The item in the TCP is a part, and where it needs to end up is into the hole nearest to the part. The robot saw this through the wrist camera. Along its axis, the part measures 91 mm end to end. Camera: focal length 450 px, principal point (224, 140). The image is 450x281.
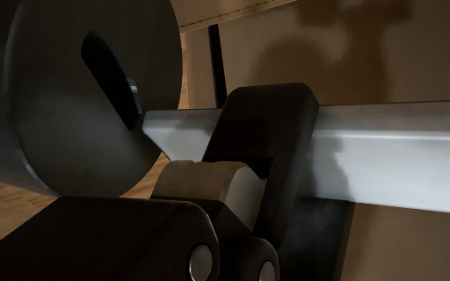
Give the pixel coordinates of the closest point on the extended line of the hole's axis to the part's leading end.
(133, 82)

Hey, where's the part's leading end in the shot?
(169, 147)

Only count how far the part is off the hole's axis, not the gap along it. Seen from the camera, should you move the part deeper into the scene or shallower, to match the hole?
Shallower

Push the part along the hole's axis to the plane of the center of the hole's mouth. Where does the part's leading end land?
(154, 144)

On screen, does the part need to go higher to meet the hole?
Yes

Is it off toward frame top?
No

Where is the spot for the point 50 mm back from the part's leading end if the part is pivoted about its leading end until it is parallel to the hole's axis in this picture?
(324, 177)

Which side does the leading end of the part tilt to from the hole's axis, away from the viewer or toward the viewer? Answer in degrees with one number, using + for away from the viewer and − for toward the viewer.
11

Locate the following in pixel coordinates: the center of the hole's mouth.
(116, 80)

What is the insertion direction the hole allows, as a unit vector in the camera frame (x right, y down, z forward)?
[-0.89, -0.16, 0.42]

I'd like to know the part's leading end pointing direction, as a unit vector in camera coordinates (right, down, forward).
[-0.81, -0.02, 0.58]

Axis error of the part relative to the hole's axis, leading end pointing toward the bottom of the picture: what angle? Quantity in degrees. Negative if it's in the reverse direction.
7

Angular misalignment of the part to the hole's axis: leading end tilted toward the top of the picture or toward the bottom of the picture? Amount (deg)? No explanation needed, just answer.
down, 7°

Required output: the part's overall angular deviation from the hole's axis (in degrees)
13°
